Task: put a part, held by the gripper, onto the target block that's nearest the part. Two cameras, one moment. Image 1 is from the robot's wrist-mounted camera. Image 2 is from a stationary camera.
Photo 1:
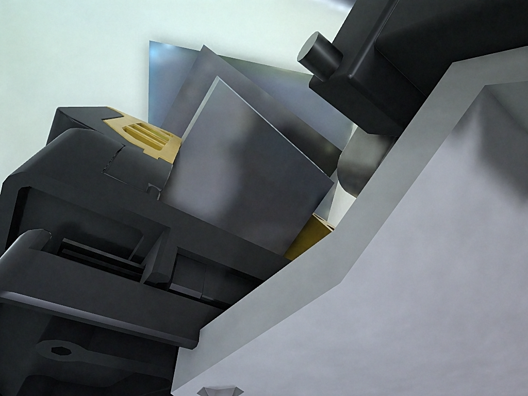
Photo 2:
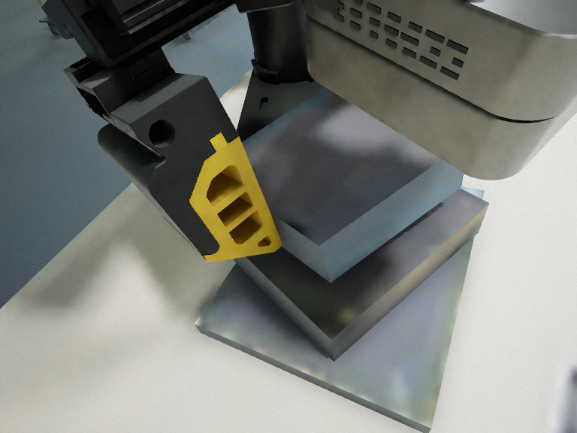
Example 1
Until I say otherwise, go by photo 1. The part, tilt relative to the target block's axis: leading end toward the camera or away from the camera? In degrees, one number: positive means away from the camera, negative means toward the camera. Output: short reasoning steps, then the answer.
Leading end at (238, 182)
20 mm back along its center line: (242, 199)
If it were straight, that would be at (239, 195)
The difference has a component of 4.1 px away from the camera
At about 2.07 px/mm, that's 4.1 / 2.07 = 2.0 mm
Its back end leans asin(2.0 / 20) = 6° that way, so its leading end points toward the camera
So: -6
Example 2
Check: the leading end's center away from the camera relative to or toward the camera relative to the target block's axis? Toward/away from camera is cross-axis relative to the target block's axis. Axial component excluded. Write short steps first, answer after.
Photo 1: leading end at (238, 182), target block at (246, 160)
Photo 2: leading end at (333, 195), target block at (353, 219)
Let g be the gap along the axis, d the offset away from photo 1's camera, and s the offset to the right in photo 1
s ≈ -6.3 mm
In photo 1 it looks 9.8 mm out along the axis: 0.24 g + 0.97 d + 0.08 s = 9.8
In photo 2 it looks 10.3 mm out along the axis: 0.66 g + 0.03 d - 0.75 s = 10.3
Solving: g = 8.1 mm, d = 8.6 mm
So: away
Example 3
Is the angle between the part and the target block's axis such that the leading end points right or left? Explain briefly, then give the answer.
Leading end at (238, 182)
20 mm back along its center line: (242, 199)
If it were straight, that would be at (239, 195)
The difference has a component of 2.5 px right
At about 2.22 px/mm, that's 2.5 / 2.22 = 1.1 mm
Its back end leans asin(1.1 / 20) = 3° that way, so its leading end points left
So: left
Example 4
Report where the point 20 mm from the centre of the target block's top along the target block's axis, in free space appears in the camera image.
(249, 170)
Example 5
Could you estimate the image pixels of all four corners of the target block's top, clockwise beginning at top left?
(203, 44), (350, 152), (278, 247), (135, 168)
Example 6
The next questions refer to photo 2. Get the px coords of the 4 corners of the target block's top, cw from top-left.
(223, 235), (366, 138), (489, 203), (333, 347)
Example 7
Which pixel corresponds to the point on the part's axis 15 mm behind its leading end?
(328, 170)
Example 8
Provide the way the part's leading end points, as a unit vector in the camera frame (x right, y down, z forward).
[0.23, 0.62, 0.75]
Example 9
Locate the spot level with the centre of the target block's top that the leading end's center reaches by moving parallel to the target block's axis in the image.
(334, 208)
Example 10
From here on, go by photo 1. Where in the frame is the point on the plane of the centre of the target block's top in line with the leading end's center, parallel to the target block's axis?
(237, 177)
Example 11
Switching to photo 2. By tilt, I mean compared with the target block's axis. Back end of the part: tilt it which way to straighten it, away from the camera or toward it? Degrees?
Away from the camera, 3°
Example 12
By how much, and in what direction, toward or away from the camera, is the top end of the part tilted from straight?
3° toward the camera
